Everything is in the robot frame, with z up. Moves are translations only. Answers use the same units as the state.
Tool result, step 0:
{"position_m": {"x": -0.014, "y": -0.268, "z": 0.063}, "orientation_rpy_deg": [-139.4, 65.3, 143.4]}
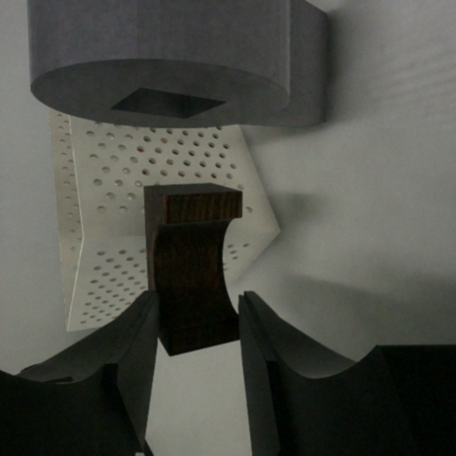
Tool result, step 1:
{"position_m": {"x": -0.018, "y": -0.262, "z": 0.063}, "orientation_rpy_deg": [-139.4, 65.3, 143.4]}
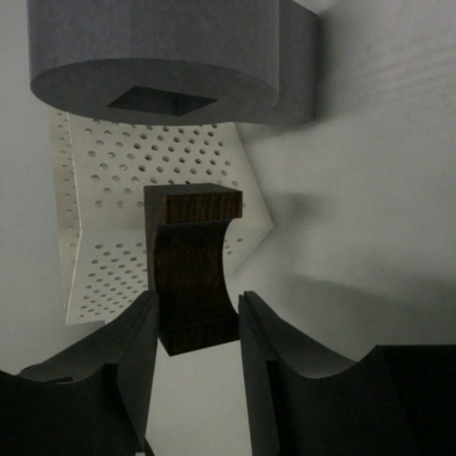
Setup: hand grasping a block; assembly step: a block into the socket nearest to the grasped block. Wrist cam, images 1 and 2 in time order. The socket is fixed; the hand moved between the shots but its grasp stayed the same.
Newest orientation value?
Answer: [-139.4, 65.3, 143.4]

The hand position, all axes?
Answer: {"x": -0.018, "y": -0.262, "z": 0.063}
